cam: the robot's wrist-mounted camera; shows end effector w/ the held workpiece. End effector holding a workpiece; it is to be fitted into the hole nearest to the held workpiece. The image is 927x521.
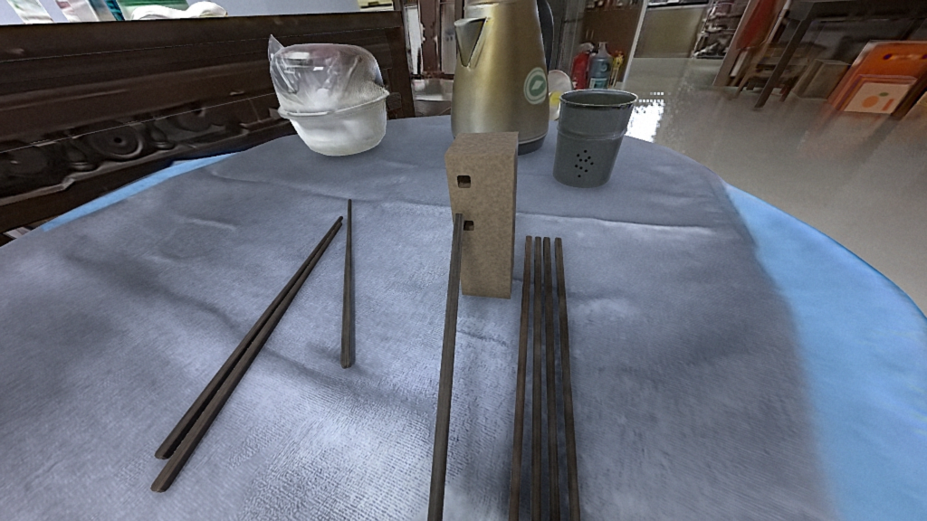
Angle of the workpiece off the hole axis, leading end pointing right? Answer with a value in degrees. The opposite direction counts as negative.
-12
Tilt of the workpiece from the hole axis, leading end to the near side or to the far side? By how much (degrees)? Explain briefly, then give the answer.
Leading end at (459, 215)
50 mm back along its center line: (454, 281)
If it were straight, that would be at (439, 265)
The difference has a component of 13.2 px to the far side
At about 1.29 px/mm, that's 13.2 / 1.29 = 10.2 mm
Its rear end leans asin(10.2 / 50) = 12° that way, so its leading end points to the near side
Answer: 12 degrees to the near side
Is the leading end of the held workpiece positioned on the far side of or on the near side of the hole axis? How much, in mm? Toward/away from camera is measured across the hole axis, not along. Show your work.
Leading end at (459, 215), hole at (467, 225)
Gap along the axis ≈ 3.1 mm
Pushed straight in, it lands at (460, 212)
Its miss has a component of 9.1 px to the near side
Scale that way ≈ 1.24 px/mm
Offset = 9.1 / 1.24 = 7.3 mm
Answer: 7.3 mm to the near side
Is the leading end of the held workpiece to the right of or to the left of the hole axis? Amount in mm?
7.7 mm left
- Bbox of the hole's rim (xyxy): [461, 220, 474, 230]
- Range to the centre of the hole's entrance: 19.8 cm
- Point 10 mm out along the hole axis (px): (465, 233)
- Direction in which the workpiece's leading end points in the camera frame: [0.05, -0.83, 0.56]
